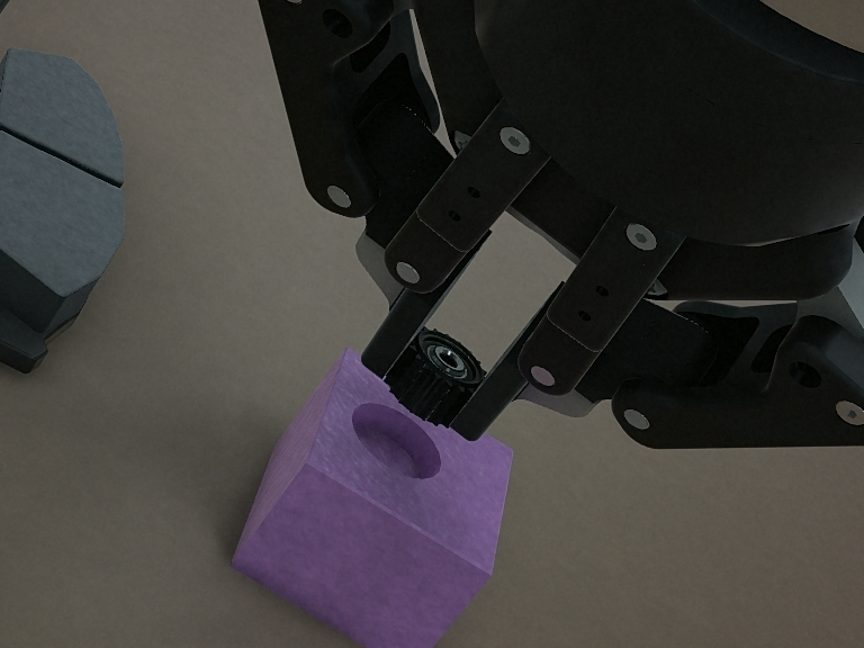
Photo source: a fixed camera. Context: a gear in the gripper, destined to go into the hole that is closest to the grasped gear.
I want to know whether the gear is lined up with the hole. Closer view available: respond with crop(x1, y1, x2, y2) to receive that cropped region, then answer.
crop(310, 340, 500, 530)
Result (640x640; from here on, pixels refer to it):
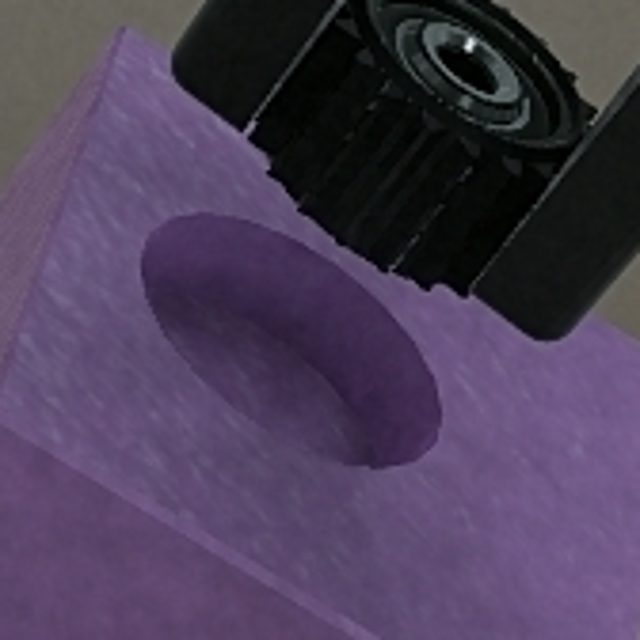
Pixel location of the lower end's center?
[372, 191]
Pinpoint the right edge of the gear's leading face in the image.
[502, 290]
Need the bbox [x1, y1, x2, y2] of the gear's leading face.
[234, 79, 509, 306]
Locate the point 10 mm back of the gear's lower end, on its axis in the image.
[462, 75]
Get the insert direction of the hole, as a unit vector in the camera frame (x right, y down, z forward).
[-0.53, 0.72, 0.45]
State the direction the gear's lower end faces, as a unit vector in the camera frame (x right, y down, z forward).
[-0.54, 0.72, 0.43]
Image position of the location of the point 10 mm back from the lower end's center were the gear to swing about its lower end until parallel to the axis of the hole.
[460, 76]
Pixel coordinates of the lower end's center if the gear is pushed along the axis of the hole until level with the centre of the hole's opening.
[272, 323]
